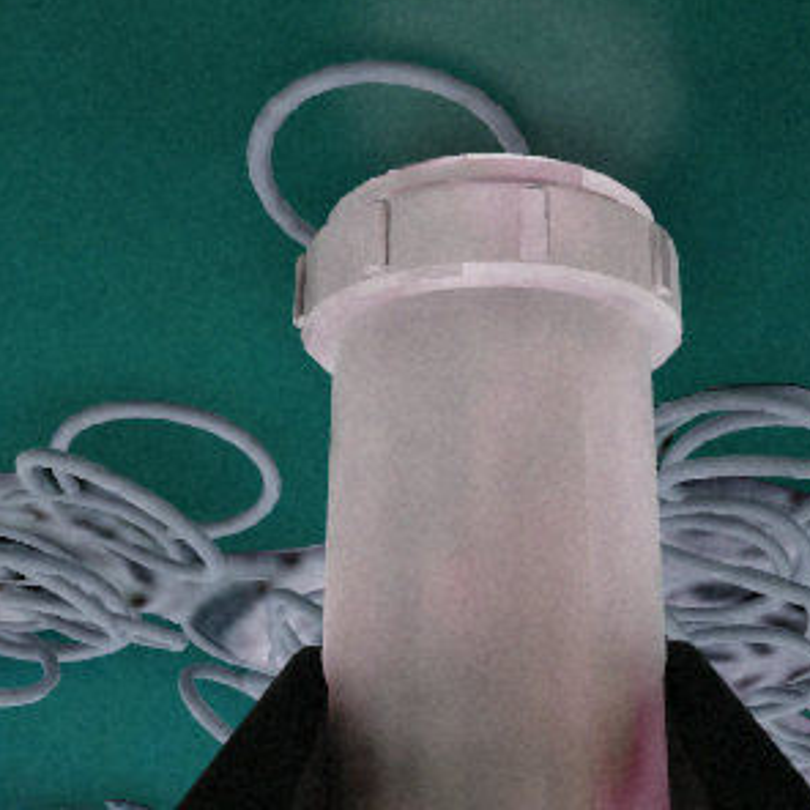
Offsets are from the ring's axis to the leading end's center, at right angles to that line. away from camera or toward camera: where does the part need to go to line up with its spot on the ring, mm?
away from camera, 2 mm
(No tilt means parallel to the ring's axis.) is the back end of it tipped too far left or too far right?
right
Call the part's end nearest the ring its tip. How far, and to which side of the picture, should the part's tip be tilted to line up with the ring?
5° to the right
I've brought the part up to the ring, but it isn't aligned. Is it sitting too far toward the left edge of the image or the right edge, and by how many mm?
The right edge, 9 mm
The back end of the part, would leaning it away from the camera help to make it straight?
No
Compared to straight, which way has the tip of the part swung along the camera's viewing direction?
Toward the camera
